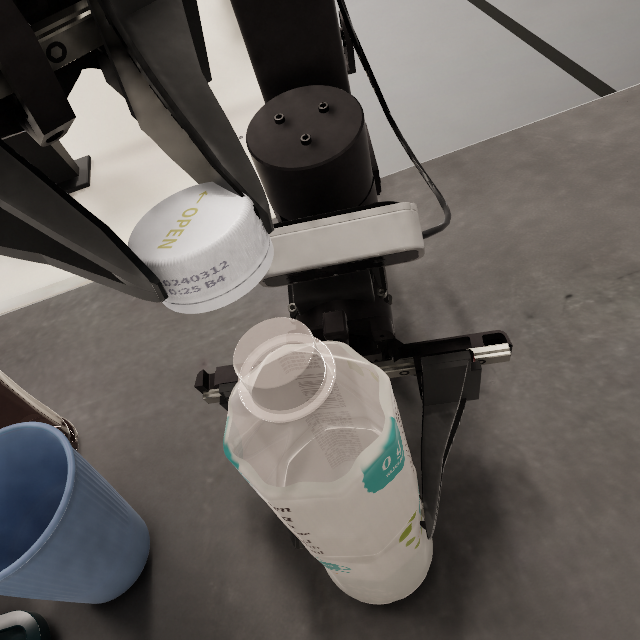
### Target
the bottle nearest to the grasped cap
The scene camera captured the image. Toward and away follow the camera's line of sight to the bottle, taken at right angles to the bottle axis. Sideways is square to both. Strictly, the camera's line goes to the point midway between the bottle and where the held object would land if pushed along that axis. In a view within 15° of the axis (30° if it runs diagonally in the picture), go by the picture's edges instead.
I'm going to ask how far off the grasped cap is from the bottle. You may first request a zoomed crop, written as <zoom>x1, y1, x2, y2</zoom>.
<zoom>90, 120, 390, 420</zoom>
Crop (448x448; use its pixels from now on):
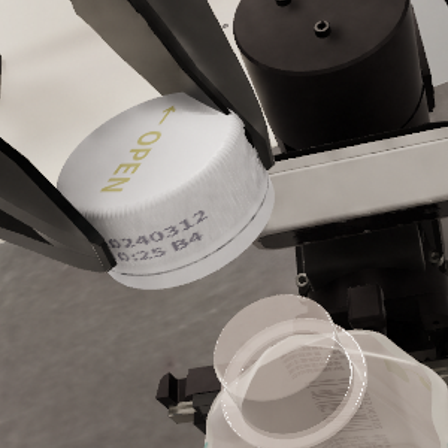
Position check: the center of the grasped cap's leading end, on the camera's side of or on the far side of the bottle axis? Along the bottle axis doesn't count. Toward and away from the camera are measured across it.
far side
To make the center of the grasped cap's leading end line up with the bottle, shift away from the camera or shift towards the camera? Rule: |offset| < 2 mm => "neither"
towards
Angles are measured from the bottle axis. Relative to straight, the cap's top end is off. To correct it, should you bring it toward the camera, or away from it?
toward
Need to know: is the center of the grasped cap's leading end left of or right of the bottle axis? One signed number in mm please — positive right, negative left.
-2.9
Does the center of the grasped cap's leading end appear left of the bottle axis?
yes
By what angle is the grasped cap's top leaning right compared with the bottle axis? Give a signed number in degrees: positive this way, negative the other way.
-0.8
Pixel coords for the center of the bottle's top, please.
[273, 344]
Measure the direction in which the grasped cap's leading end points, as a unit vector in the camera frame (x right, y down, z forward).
[0.28, 0.66, 0.69]
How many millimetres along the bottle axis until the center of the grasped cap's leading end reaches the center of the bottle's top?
33.8 mm
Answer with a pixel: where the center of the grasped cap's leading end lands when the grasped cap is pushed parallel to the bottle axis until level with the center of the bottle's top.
[253, 339]
